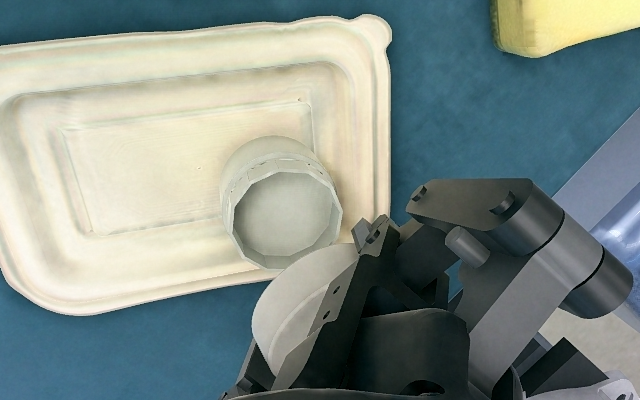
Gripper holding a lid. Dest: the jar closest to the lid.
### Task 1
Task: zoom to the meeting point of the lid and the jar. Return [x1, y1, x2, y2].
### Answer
[190, 100, 490, 400]
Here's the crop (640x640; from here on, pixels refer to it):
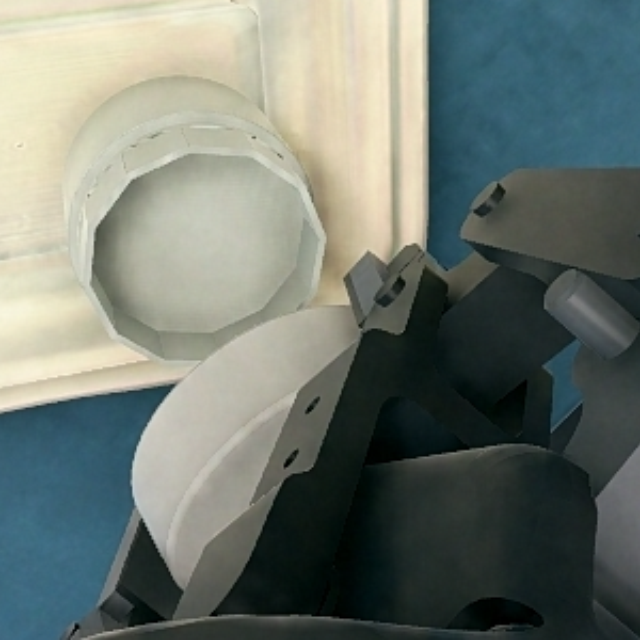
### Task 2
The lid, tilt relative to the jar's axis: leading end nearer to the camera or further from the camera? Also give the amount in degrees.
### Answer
18.4 degrees nearer
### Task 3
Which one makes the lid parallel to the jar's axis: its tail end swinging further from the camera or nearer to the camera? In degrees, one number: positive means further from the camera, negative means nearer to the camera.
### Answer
-18.4
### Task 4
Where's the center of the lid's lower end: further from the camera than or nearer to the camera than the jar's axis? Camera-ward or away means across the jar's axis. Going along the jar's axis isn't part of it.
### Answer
further
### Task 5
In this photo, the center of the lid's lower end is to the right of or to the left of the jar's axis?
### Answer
right
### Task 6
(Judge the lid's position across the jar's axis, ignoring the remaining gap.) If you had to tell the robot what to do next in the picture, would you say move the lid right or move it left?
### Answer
I'd say move it left.
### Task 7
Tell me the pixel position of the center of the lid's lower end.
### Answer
[274, 425]
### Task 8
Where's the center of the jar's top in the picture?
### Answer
[207, 261]
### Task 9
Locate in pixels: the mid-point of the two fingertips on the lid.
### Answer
[293, 418]
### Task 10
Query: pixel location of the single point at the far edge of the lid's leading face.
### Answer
[295, 505]
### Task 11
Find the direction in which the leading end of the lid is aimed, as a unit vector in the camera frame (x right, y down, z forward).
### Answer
[-0.48, -0.55, 0.69]
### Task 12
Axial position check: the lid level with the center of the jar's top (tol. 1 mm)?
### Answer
no
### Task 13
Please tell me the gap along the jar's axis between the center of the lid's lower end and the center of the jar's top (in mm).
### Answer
29
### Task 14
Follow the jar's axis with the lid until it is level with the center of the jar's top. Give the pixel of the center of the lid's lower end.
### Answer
[242, 341]
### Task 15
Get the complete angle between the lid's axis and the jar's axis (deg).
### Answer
21.4
